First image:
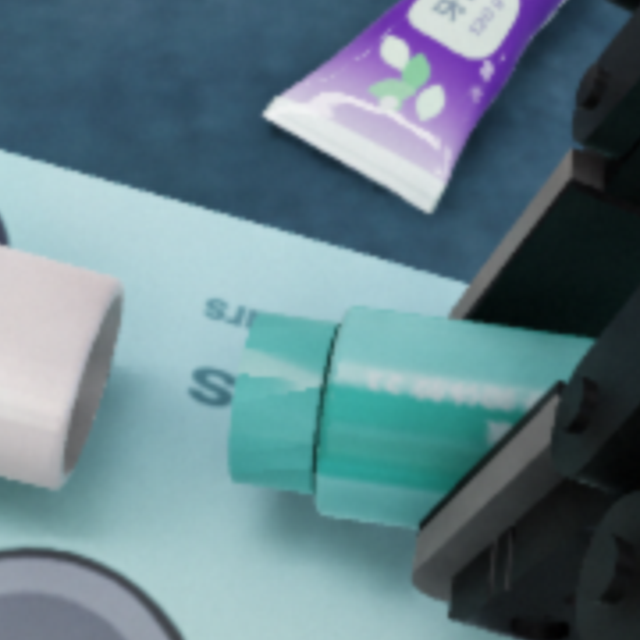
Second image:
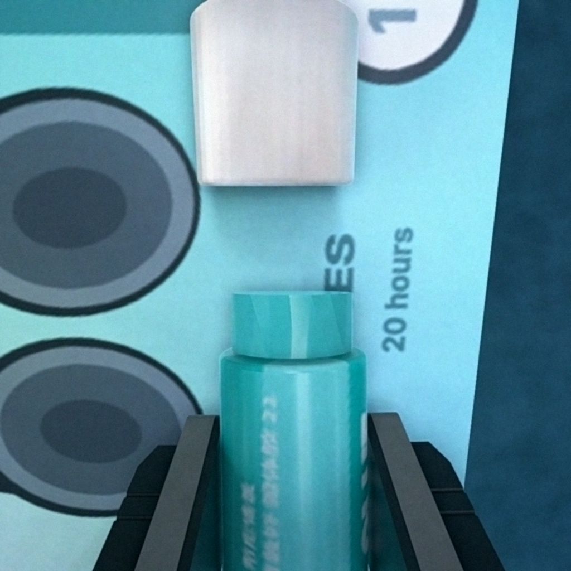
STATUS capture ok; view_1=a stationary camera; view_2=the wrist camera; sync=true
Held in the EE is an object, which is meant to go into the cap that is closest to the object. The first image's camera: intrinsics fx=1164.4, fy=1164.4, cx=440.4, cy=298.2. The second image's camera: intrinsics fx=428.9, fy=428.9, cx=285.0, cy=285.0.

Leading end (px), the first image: [248, 397]
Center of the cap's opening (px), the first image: [93, 384]
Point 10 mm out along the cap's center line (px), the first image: [176, 406]
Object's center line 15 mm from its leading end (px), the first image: [371, 414]
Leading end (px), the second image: [291, 291]
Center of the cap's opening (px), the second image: [275, 185]
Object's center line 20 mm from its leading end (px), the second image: [293, 406]
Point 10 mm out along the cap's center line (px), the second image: [276, 244]
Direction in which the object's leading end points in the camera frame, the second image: [-0.01, -1.00, -0.03]
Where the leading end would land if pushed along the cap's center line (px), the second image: [291, 185]
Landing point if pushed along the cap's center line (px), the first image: [101, 357]
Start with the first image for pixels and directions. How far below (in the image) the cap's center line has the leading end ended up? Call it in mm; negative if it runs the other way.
-3
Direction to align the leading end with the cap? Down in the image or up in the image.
Down
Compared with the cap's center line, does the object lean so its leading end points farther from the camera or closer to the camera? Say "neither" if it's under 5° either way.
Farther
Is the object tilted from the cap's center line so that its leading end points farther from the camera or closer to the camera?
Farther
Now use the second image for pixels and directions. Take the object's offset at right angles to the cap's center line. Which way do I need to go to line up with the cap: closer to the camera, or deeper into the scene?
Deeper into the scene.
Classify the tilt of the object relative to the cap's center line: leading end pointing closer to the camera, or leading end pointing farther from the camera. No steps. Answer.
Farther
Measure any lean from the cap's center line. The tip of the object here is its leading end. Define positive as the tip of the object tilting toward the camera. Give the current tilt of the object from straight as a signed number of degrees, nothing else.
-12
